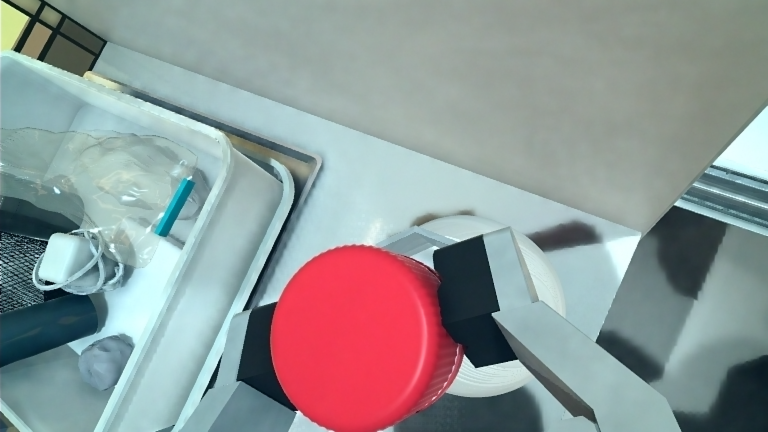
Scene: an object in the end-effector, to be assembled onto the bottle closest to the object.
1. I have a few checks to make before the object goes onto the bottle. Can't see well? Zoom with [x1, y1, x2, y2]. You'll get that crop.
[250, 142, 540, 432]
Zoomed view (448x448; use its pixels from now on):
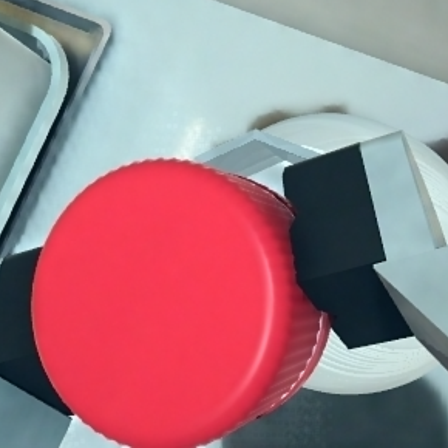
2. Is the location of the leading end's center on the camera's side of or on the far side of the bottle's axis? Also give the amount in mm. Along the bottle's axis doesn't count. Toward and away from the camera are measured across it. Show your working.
Leading end at (215, 294), bottle at (254, 221)
Gap along the axis ≈ 3.9 mm
Pushed straight on, it lands at (224, 294)
Its miss has a component of 18.7 px away from the camera
Scale that way ≈ 6.89 px/mm
Offset = 18.7 / 6.89 = 2.7 mm
So: Far side, 2.7 mm
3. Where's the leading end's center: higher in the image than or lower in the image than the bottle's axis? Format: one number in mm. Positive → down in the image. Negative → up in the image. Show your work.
Leading end at (215, 294), bottle at (254, 221)
Gap along the axis ≈ 3.9 mm
Pushed straight on, it lands at (224, 294)
Its miss has a component of 76.7 px down in the image
Scale that way ≈ 7.34 px/mm
Offset = 76.7 / 7.34 = 10.4 mm
So: +10.4
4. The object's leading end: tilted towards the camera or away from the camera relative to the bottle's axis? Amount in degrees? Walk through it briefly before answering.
Leading end at (215, 294)
20 mm back along its center line: (152, 298)
If it were straight, that would be at (153, 294)
The difference has a component of 0.4 px towards the camera
At about 8.57 px/mm, that's 0.4 / 8.57 = 0.0 mm
Its rear end leans asin(0.0 / 20) = 0° that way
So: 0°
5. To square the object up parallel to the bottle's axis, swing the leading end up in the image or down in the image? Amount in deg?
Down, 1°
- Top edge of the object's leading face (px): (231, 176)
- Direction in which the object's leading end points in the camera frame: [0.34, 0.21, 0.91]
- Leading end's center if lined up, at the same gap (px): (245, 218)
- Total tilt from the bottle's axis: 1°
